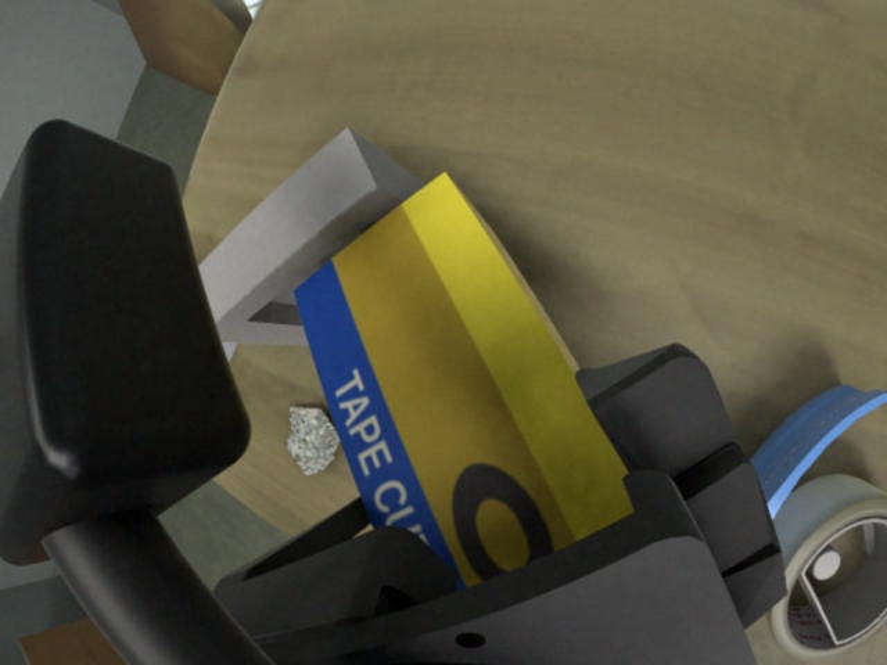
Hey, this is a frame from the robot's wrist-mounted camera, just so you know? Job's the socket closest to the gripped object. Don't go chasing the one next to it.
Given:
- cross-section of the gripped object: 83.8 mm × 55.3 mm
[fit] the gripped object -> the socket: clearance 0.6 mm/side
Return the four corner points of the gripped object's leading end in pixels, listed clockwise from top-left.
(293, 291), (445, 171), (494, 232), (365, 324)
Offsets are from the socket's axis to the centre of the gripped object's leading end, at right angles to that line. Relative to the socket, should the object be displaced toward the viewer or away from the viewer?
Away from the viewer
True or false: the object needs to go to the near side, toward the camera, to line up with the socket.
False
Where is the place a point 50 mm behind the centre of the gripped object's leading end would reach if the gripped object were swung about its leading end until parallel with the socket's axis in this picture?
(444, 355)
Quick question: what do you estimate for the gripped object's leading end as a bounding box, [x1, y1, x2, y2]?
[293, 171, 494, 324]
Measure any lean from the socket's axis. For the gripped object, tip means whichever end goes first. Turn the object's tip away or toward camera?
toward
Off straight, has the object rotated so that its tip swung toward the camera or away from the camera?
Away from the camera
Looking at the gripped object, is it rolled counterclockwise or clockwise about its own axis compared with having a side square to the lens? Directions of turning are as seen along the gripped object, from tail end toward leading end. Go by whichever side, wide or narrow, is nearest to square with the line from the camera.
counterclockwise
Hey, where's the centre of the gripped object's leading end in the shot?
(398, 258)
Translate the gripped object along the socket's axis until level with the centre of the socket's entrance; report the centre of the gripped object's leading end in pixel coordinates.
(389, 241)
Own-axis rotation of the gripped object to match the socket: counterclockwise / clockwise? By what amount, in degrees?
counterclockwise, 3.1°
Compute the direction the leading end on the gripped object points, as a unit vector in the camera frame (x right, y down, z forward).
[-0.40, -0.81, 0.44]
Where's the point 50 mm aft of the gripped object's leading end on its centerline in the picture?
(441, 348)
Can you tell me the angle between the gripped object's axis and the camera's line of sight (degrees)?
52.8°
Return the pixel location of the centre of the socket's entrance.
(338, 283)
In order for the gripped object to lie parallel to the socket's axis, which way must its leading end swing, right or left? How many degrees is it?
left, 1.0°
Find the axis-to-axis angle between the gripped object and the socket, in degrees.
12.9°
